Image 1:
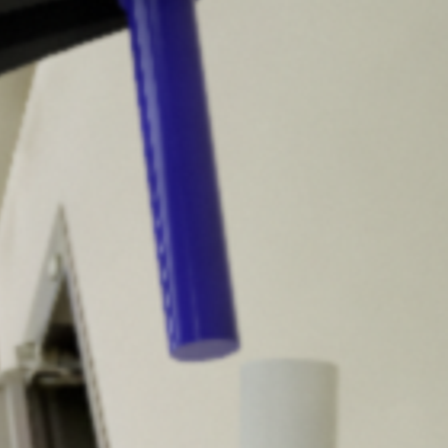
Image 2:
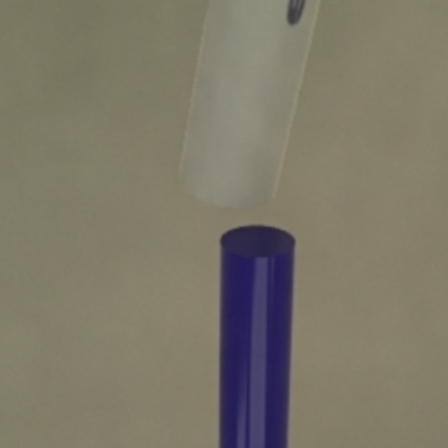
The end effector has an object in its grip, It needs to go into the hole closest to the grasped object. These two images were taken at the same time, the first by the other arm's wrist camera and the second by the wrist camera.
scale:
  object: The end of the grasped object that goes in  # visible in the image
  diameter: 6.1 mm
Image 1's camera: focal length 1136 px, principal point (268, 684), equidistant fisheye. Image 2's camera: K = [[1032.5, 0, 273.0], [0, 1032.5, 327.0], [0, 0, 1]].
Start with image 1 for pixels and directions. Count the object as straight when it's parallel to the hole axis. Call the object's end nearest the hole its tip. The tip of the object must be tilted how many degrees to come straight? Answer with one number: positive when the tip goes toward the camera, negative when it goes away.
-7°
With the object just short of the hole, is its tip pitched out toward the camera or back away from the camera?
Out toward the camera
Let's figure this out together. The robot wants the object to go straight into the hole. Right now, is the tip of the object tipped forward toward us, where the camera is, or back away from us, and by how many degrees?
Forward toward us, 7 degrees.
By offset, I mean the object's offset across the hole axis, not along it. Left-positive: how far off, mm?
7.0 mm
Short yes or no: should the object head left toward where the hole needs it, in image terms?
No
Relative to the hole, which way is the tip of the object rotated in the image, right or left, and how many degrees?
Right, 9 degrees
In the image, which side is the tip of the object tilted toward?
Right
